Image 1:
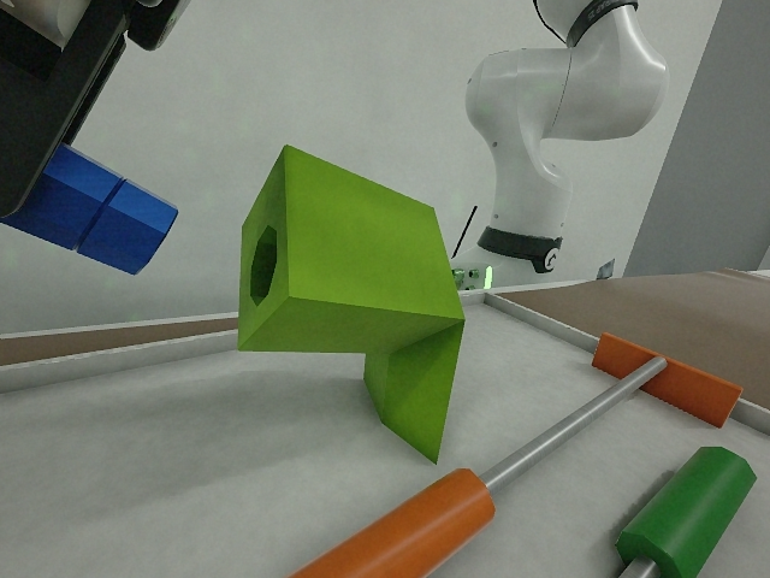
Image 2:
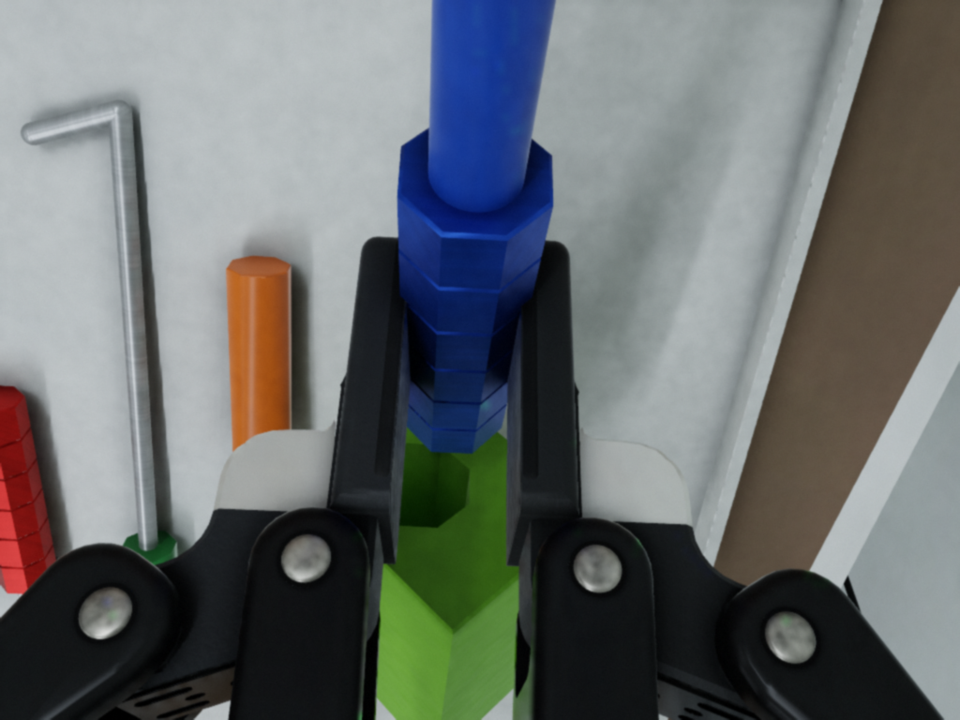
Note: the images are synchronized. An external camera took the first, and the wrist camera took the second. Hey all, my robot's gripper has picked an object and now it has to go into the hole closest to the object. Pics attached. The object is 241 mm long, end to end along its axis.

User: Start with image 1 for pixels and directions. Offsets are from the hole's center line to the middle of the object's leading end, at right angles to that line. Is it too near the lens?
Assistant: No
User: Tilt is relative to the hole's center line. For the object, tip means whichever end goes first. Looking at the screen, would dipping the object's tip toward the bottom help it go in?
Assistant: No
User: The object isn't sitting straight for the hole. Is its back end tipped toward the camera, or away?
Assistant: Toward
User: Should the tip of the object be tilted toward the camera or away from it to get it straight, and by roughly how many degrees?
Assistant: Toward the camera, 5°
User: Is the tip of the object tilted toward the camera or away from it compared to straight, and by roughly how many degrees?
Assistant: Away from the camera, 5°
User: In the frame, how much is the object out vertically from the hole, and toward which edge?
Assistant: 1.2 mm, toward the top edge
